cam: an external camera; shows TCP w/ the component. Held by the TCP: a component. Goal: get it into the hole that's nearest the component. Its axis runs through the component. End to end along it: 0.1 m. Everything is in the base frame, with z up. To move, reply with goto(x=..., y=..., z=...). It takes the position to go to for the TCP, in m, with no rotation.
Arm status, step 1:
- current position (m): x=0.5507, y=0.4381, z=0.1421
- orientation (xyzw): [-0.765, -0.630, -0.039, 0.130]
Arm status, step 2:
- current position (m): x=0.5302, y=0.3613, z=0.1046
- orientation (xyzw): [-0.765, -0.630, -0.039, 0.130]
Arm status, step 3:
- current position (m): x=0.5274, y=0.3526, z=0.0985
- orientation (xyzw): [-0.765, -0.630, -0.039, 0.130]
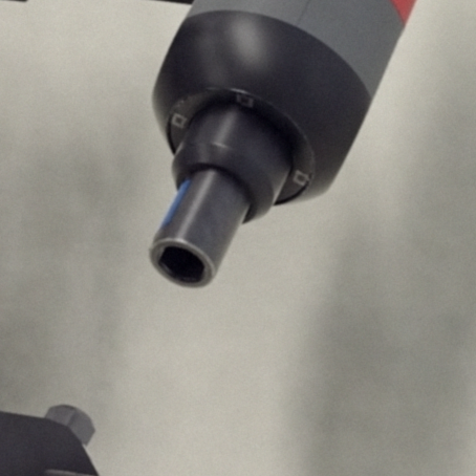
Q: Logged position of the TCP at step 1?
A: x=0.5507, y=0.4381, z=0.1421
